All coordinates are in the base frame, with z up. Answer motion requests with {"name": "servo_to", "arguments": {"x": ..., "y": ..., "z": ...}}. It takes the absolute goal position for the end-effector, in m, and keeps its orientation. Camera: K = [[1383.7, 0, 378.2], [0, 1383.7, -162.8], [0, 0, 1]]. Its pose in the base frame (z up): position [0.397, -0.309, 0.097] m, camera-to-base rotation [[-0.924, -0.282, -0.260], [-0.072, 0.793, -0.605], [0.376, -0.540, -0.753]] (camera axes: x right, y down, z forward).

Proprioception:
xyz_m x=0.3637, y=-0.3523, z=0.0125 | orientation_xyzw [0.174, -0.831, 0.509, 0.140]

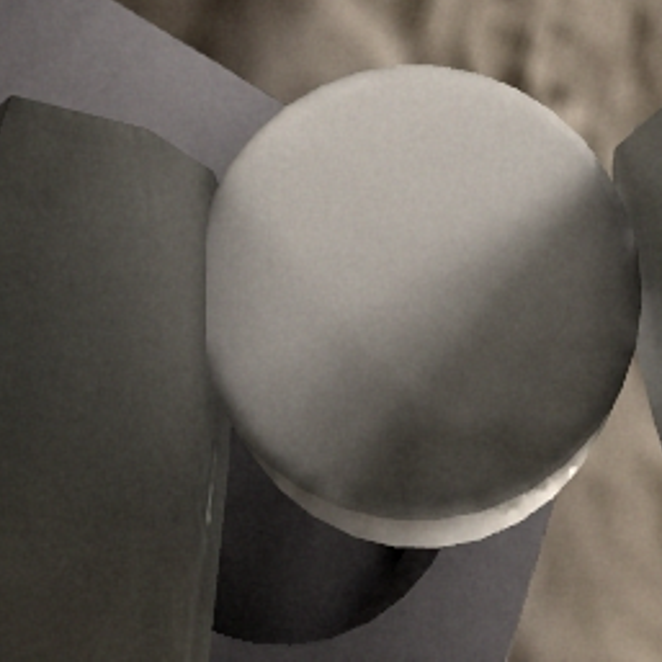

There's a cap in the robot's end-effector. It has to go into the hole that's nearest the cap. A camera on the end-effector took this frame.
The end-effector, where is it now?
x=0.3637, y=-0.3523, z=0.0125
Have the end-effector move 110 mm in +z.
{"name": "servo_to", "arguments": {"x": 0.3637, "y": -0.3523, "z": 0.1225}}
